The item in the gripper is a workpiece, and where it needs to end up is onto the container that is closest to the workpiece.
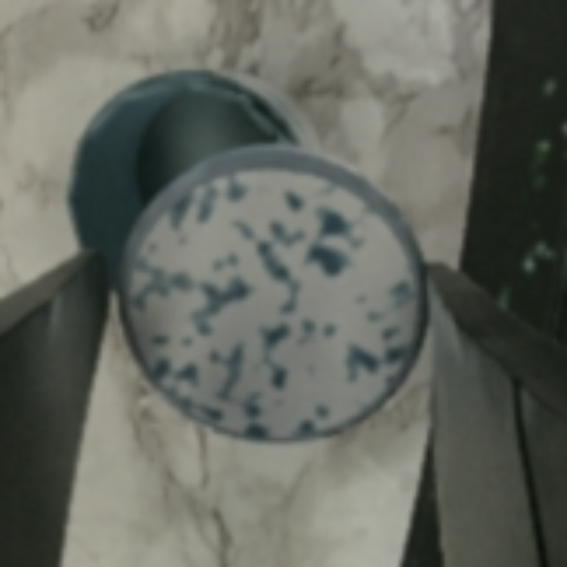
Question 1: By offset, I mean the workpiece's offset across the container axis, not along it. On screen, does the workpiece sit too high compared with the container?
No

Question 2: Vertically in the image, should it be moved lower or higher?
Higher

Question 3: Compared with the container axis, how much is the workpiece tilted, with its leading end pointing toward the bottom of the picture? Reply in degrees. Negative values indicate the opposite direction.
-2

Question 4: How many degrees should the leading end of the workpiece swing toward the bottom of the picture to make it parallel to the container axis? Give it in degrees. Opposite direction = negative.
2

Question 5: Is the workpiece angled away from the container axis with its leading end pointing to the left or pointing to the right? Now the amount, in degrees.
left, 3°

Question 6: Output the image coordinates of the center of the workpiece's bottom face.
[274, 294]

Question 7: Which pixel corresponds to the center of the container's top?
[179, 204]

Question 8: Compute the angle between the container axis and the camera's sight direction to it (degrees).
17°

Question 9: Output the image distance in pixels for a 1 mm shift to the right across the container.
4.1

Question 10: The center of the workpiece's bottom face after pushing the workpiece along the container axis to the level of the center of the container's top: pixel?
[282, 276]

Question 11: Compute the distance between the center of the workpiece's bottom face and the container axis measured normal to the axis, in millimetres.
29.6 mm
